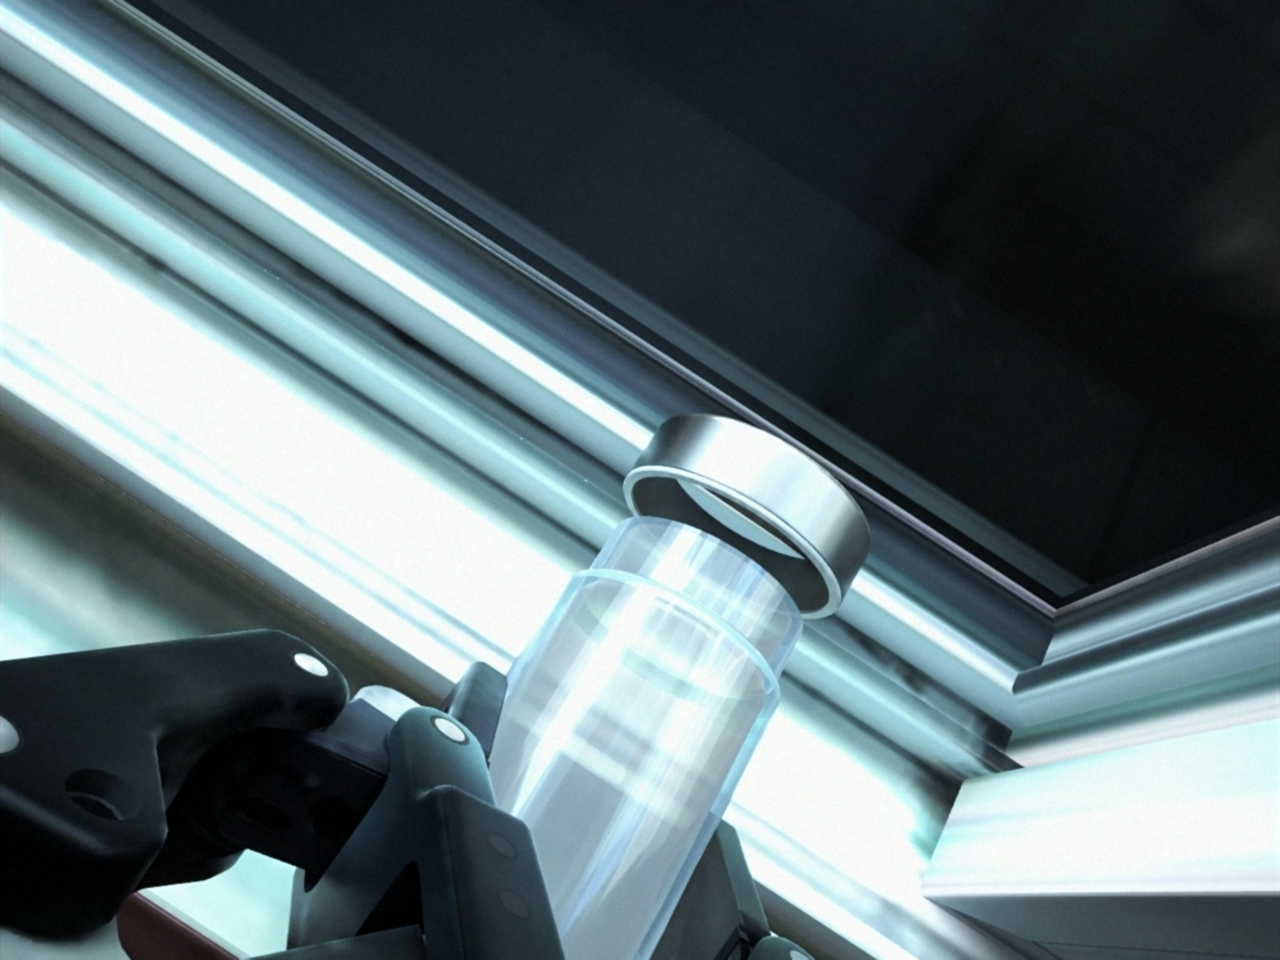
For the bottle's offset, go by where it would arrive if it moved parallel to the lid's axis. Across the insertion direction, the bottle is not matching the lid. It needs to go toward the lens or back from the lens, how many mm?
Toward the lens, 5.1 mm.
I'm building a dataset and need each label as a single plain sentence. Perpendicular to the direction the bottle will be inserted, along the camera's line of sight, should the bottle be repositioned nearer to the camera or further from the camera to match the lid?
It should be repositioned nearer to the camera.
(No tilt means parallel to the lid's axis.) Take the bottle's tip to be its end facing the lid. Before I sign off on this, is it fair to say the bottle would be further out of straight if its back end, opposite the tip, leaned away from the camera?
No
